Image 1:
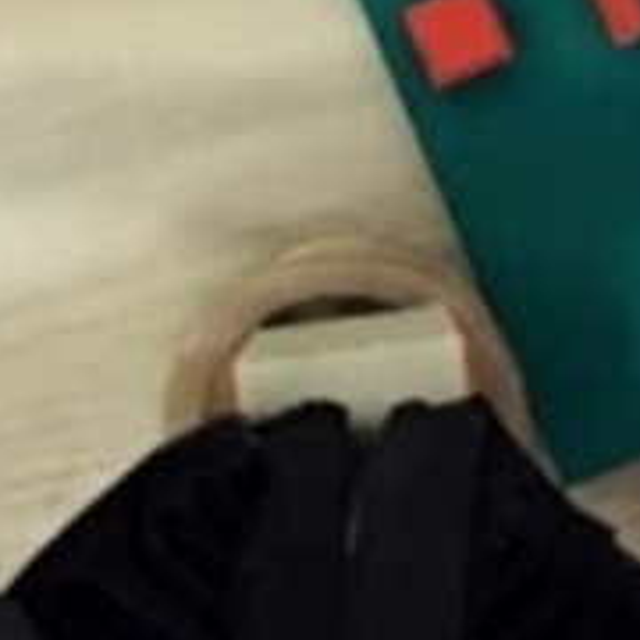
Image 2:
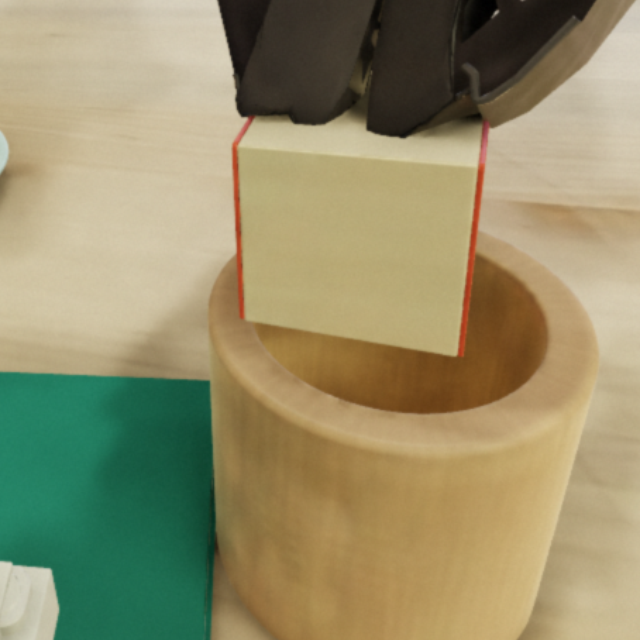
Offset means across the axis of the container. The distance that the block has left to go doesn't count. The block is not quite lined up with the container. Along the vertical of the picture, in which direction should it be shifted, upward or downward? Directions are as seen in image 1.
Downward

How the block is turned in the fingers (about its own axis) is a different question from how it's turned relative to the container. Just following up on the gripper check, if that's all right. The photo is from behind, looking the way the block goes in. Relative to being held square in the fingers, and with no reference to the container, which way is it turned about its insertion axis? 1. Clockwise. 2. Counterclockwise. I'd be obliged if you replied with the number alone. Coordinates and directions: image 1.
2

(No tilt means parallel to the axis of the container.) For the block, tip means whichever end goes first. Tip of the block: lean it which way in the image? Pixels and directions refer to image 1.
Right

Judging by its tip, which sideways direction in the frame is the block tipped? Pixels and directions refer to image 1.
Left

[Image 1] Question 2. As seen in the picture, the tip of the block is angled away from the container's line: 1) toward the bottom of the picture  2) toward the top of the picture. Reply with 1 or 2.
2

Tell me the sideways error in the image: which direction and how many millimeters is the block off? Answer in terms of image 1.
Right, 4 mm

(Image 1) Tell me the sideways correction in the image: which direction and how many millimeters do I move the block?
Left, 4 mm

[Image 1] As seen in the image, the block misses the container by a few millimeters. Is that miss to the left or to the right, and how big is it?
To the right, 4 mm
